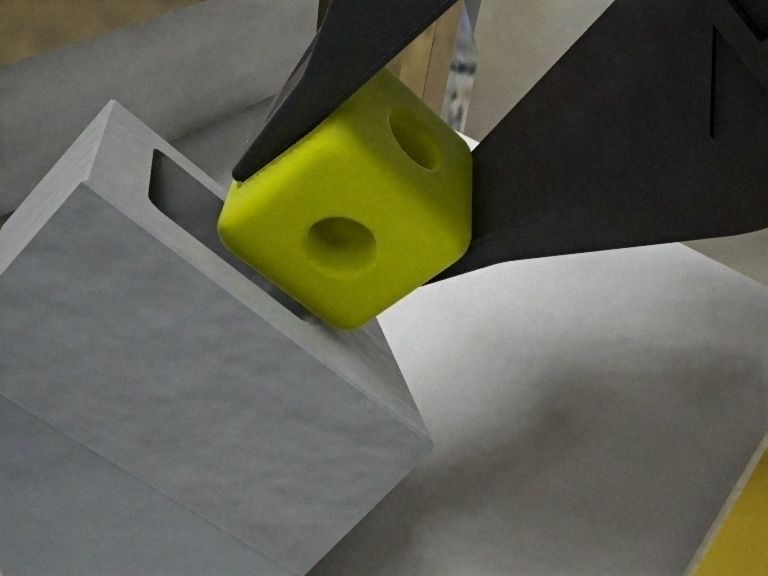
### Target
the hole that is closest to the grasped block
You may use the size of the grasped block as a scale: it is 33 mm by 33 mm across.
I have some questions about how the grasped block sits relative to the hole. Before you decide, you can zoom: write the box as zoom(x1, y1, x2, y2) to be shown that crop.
zoom(120, 60, 560, 500)
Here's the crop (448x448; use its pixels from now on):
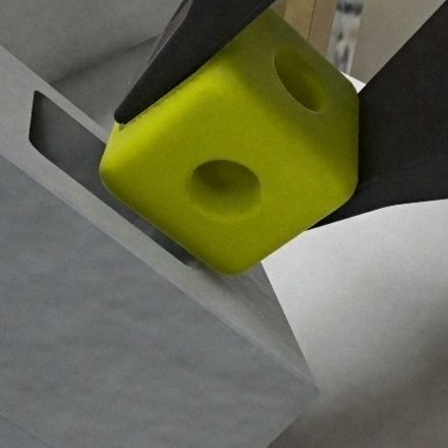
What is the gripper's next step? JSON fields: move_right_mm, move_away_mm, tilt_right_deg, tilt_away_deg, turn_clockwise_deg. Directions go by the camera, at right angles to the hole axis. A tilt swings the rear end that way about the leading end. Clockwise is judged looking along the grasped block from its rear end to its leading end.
{"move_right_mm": -9.6, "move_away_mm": -6.4, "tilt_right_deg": -6, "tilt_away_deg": 23, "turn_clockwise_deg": 1}
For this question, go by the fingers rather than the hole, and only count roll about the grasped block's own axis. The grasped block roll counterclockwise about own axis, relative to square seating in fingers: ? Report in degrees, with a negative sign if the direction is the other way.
1.5
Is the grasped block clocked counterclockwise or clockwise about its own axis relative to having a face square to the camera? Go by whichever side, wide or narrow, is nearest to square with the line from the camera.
Counterclockwise
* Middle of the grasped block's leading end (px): [175, 181]
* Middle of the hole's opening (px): [110, 174]
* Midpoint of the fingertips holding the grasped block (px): [196, 156]
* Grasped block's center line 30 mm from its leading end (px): [288, 90]
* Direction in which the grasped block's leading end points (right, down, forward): [-0.70, 0.49, 0.52]
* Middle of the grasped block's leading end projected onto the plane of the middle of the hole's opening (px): [154, 204]
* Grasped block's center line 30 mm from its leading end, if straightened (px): [285, 63]
